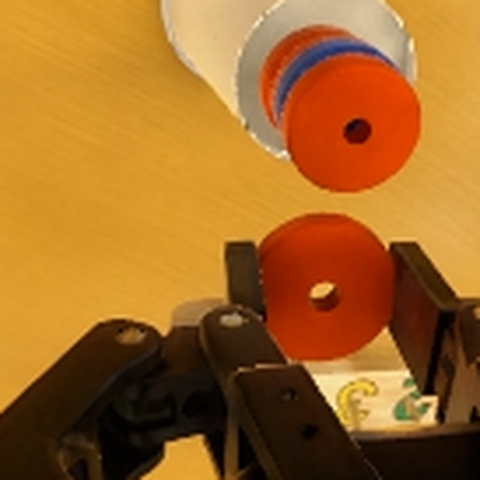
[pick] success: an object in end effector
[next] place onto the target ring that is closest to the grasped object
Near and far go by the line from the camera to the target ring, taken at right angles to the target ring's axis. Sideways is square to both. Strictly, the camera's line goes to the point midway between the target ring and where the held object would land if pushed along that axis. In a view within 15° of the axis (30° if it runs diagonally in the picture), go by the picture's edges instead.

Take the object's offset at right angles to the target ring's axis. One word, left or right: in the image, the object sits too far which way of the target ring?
left
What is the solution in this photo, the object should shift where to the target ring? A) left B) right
B
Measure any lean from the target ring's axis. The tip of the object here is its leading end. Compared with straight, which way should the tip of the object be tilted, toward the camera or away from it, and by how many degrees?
Toward the camera, 13°
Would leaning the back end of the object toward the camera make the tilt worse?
Yes
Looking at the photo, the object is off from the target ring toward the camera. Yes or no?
No
